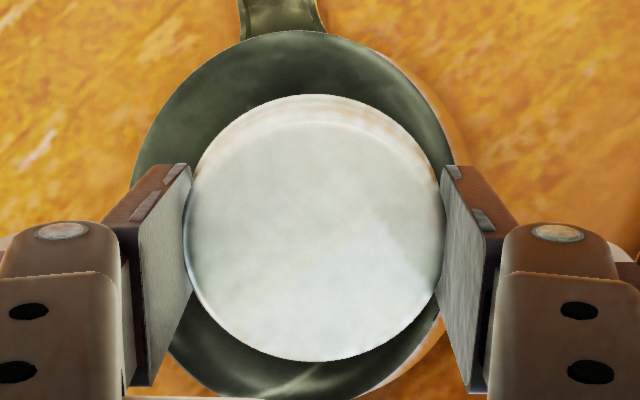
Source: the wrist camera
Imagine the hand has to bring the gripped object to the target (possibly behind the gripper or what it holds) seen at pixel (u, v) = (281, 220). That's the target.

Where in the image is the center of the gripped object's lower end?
[314, 220]

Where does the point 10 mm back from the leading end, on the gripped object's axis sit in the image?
[314, 240]

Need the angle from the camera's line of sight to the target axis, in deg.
11.9°

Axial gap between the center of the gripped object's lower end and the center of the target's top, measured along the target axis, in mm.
Hard to tell from nearly end-on: roughly 6 to 21 mm. A look from the side would settle it.

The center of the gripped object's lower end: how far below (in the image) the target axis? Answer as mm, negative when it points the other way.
0

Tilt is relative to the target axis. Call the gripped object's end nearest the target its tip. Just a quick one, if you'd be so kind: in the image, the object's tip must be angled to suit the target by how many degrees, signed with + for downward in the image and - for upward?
+18.3°

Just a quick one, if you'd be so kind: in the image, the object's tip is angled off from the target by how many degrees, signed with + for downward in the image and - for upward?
-18.3°

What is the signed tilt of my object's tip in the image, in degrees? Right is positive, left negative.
-9.1°

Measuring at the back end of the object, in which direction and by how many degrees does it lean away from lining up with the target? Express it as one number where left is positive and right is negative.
-9.1°
